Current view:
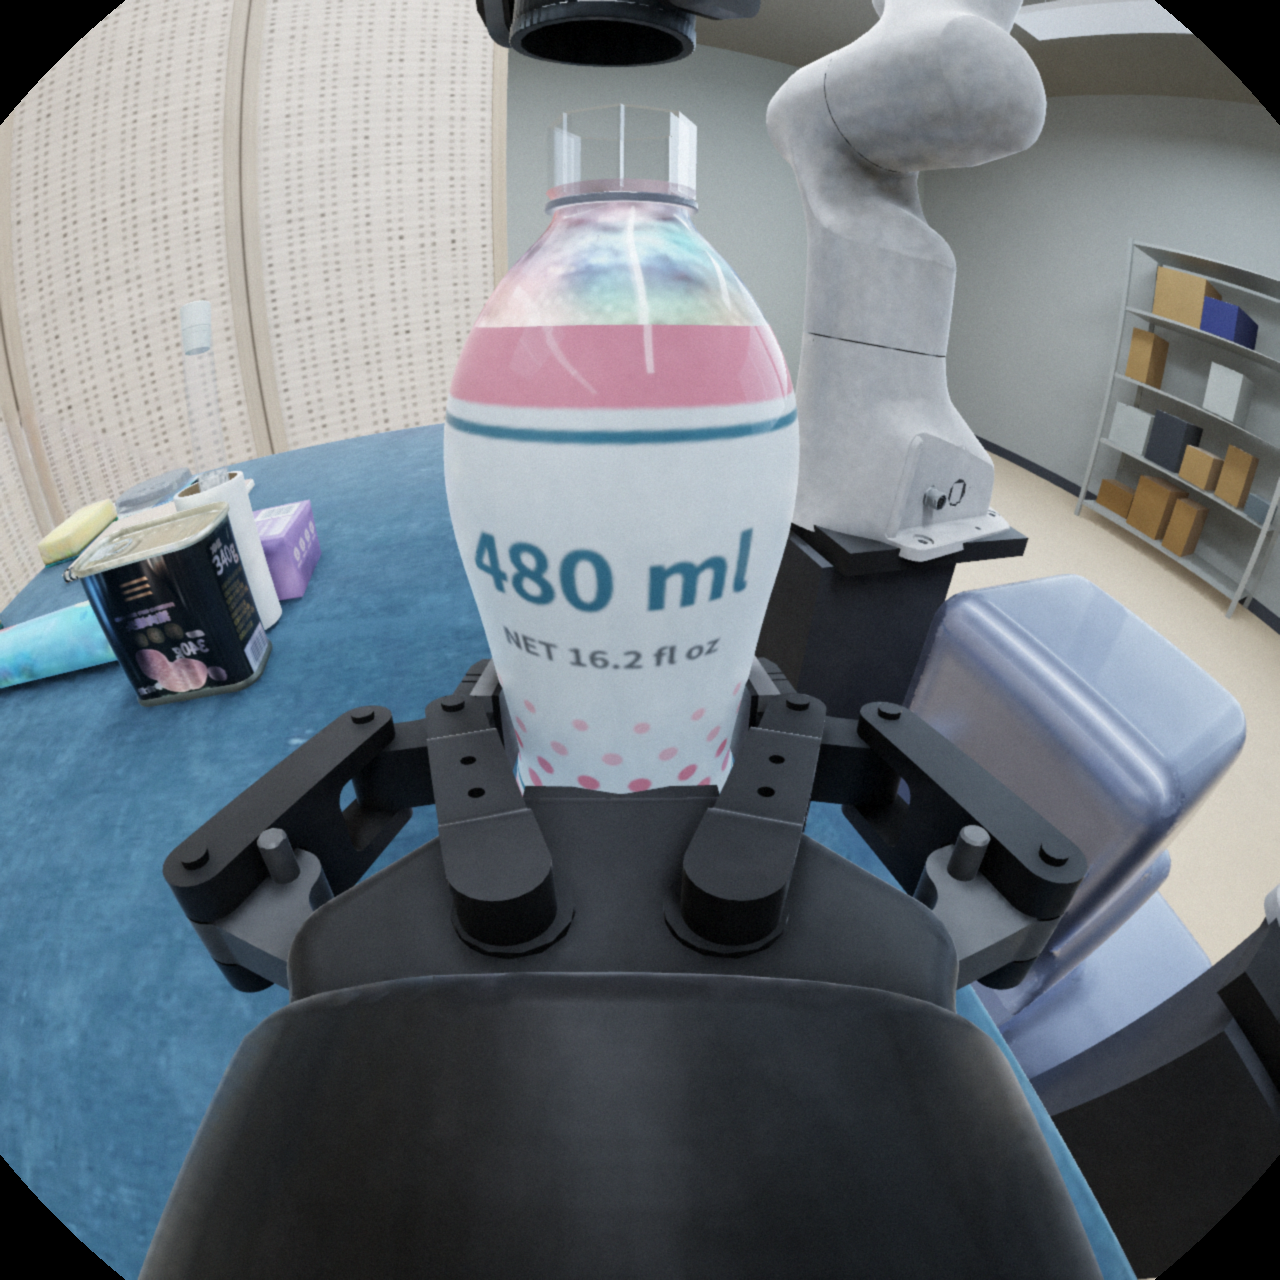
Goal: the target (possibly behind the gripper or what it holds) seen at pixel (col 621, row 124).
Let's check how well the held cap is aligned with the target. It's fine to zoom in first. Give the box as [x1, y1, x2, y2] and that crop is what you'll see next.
[340, 0, 740, 400]
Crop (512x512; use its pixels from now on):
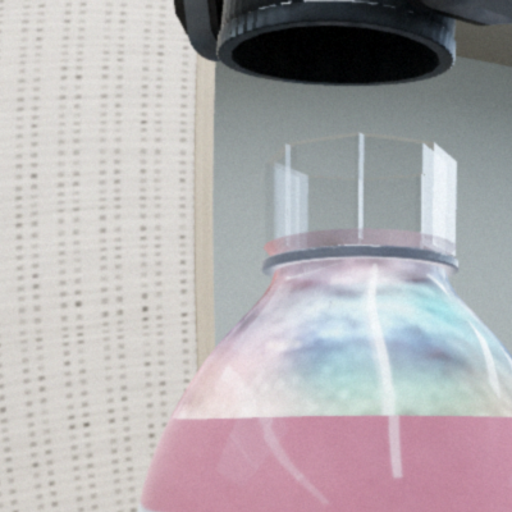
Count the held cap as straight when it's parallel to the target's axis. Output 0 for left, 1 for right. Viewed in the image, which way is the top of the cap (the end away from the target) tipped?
1
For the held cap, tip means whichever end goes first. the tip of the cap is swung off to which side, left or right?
left
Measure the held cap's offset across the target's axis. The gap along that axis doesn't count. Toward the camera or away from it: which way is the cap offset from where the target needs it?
Toward
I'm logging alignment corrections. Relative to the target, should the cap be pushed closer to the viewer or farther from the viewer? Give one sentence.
It should be pushed farther from the viewer.
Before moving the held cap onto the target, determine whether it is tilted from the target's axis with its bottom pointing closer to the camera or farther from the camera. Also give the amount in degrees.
Farther, 6°
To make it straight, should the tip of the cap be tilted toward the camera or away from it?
The tip should be tilted 6° toward the camera.
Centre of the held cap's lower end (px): (335, 57)
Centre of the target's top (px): (360, 158)
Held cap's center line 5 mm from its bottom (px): (337, 28)
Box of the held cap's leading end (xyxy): [216, 20, 454, 86]
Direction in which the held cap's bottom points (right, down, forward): [-0.06, 0.76, 0.65]
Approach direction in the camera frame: [-0.01, 0.82, 0.58]
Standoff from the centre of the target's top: 15.4 mm
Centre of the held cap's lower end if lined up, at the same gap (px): (361, 68)
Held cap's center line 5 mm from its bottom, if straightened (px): (336, 29)
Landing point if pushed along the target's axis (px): (333, 150)
